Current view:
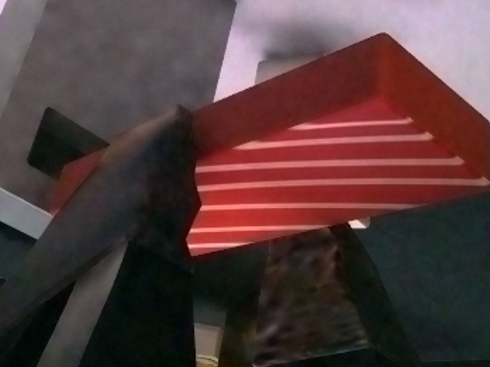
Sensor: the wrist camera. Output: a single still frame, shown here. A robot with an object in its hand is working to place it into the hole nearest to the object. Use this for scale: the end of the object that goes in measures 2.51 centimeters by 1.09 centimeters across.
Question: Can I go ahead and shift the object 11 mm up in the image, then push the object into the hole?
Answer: Not yet. Swing the object's back end 8 degrees down in the image and 2 degrees farther from the camera, pivoting on its leading end. Turn it 2 degrees counterclockwise, as seen from its back end. Then make that move, and slide it straight in.
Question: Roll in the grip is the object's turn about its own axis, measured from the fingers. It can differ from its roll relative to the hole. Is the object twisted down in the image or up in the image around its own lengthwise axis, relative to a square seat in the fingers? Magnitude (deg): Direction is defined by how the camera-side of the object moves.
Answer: Up, 1 degree
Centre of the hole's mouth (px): (86, 162)
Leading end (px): (105, 216)
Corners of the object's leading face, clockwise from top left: (62, 163), (158, 217), (146, 268), (45, 214)
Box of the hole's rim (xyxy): [25, 104, 140, 218]
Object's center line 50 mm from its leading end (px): (297, 156)
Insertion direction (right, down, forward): [-0.68, 0.24, 0.69]
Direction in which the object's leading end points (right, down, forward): [-0.63, 0.37, 0.69]
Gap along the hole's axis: 5 mm
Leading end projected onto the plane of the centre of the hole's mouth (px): (89, 217)
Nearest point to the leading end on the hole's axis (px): (101, 160)
